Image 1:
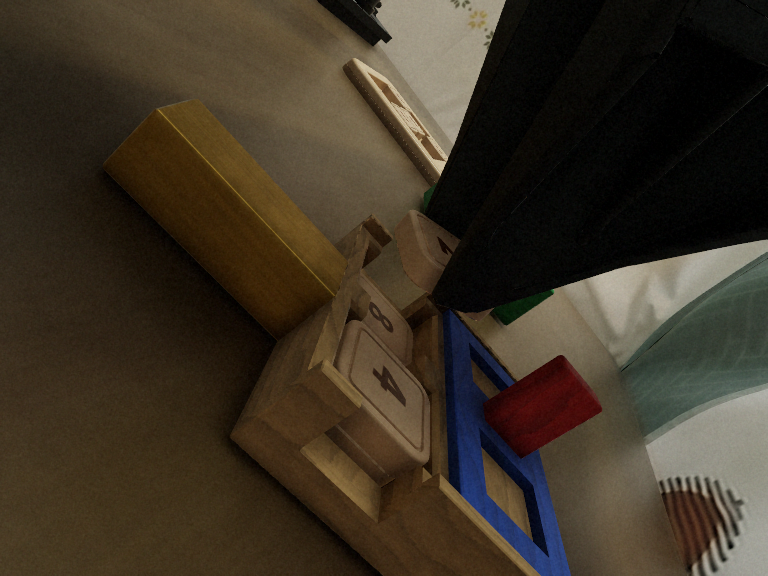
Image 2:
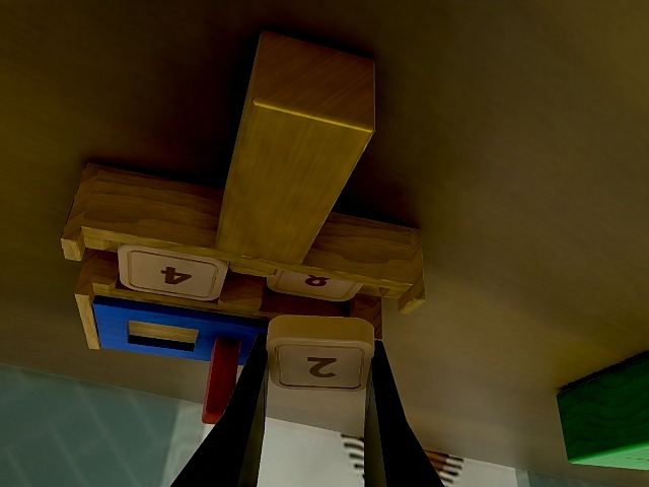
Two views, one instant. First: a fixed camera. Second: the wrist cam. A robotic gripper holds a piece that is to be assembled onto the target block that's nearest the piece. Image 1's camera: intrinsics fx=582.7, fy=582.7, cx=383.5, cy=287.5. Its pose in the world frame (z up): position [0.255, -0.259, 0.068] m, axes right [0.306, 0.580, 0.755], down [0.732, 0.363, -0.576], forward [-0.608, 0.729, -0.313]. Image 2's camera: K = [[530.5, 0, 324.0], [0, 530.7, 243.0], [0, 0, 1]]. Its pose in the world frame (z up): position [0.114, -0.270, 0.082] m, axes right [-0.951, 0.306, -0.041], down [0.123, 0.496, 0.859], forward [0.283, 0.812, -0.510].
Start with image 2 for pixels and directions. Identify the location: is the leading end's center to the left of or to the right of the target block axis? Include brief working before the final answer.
Leading end at [321, 343], target block at [318, 279]
Gap along the axis ≈ 19.8 mm
Pushed straight on, it lands at [324, 279]
Its miss has a component of 5.6 px to the right
Scale that way ≈ 3.37 px/mm
Offset = 5.6 / 3.37 = 1.7 mm
Answer: Right
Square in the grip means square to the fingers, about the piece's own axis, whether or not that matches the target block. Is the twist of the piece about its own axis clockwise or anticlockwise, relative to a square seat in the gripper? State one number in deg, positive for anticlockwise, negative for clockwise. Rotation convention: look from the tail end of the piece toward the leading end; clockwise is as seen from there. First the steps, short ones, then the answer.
Across its leading end, its midline runs from [270, 341] to [371, 345]
Square in the fingers, that would run from [270, 340] to [371, 346]
So it's rolled about 2° anticlockwise
Answer: 2
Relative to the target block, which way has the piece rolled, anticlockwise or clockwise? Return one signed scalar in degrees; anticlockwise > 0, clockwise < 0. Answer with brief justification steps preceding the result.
Across its leading end, its midline runs from [270, 341] to [371, 345]
Matched to the target block, that would run from [272, 333] to [368, 352]
So it's rolled about 16° anticlockwise
Answer: 16
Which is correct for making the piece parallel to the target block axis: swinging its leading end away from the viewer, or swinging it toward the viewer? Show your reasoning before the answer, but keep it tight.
If it were straight, the piece would be seen about 70° from end-on
It's seen about 59° from end-on
Its tail end leans 70 - 59 = 11° toward the viewer, so its leading end points away from the viewer
Answer: Toward
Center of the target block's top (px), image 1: [381, 317]
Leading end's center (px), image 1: [436, 273]
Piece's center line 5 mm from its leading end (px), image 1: [448, 260]
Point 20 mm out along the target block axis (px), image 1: [437, 276]
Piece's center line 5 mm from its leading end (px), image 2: [320, 359]
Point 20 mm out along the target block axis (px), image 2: [315, 343]
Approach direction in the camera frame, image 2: [0.04, -0.86, 0.51]
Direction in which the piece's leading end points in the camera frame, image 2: [0.04, -0.75, 0.66]
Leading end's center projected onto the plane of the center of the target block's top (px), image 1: [381, 314]
